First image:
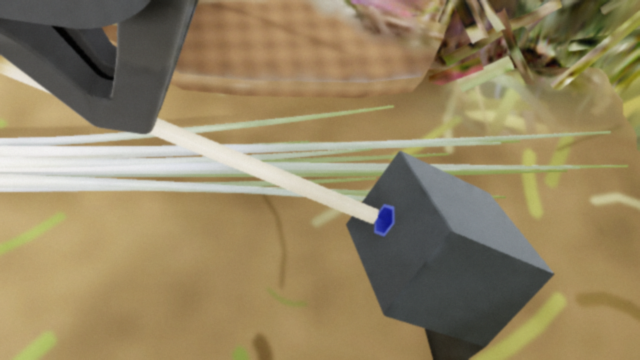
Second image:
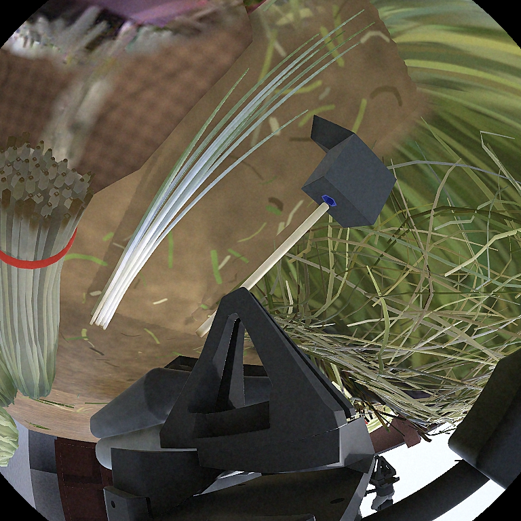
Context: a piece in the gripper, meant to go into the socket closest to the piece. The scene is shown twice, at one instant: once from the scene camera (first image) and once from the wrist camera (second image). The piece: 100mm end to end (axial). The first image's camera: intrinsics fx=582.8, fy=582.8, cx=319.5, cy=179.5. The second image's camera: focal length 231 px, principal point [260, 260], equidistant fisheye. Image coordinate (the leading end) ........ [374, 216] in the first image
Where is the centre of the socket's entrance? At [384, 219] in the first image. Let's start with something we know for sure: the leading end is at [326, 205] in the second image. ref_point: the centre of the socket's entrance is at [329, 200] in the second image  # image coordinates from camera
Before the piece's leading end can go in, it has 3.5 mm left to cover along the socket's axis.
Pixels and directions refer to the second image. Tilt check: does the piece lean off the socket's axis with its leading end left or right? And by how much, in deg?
9° right
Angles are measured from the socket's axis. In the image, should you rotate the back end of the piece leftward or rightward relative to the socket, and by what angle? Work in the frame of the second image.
Rightward, 9°
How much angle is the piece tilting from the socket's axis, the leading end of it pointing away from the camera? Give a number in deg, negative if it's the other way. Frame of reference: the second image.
-1
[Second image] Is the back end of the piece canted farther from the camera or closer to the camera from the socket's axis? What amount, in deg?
1° farther
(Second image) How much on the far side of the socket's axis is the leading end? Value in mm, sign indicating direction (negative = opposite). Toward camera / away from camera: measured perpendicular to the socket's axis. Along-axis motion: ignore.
0
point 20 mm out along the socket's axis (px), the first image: [325, 196]
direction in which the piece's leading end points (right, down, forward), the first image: [0.88, 0.37, 0.30]
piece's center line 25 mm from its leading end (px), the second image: [296, 235]
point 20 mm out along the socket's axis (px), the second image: [310, 227]
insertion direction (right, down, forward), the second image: [0.58, -0.81, 0.09]
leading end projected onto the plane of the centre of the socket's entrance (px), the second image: [329, 200]
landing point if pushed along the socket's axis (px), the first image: [384, 220]
